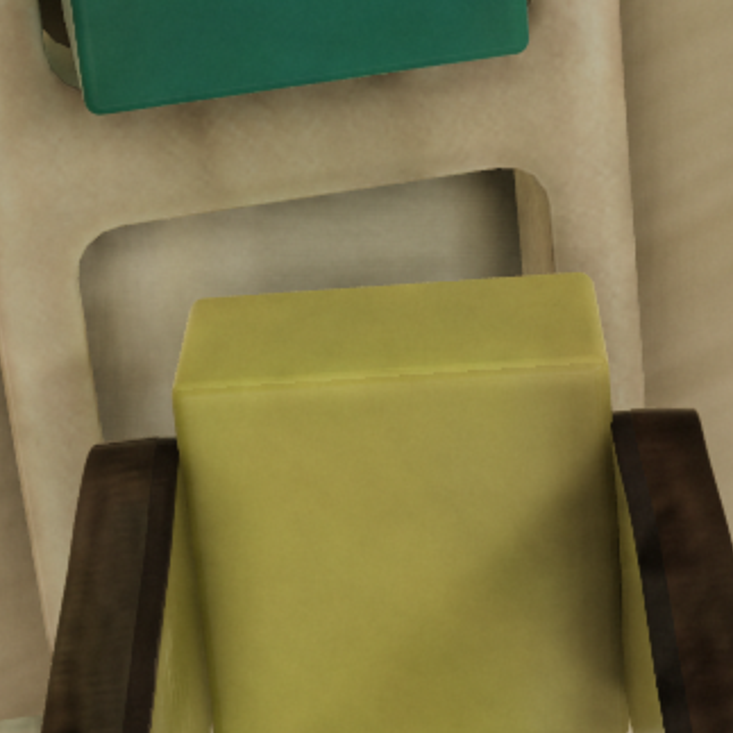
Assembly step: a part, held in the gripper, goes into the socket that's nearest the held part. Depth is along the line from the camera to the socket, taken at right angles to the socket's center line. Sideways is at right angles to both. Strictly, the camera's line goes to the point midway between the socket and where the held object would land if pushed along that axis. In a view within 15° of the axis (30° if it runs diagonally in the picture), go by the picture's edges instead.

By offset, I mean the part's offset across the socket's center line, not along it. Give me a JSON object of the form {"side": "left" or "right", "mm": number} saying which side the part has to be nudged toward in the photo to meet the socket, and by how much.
{"side": "left", "mm": 4}

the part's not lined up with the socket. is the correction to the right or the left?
to the left

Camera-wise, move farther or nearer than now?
Nearer

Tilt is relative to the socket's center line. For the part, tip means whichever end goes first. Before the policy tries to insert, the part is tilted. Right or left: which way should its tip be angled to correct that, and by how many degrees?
Left, 11.4 degrees

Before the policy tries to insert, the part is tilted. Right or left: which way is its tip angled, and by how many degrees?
Right, 11.4 degrees
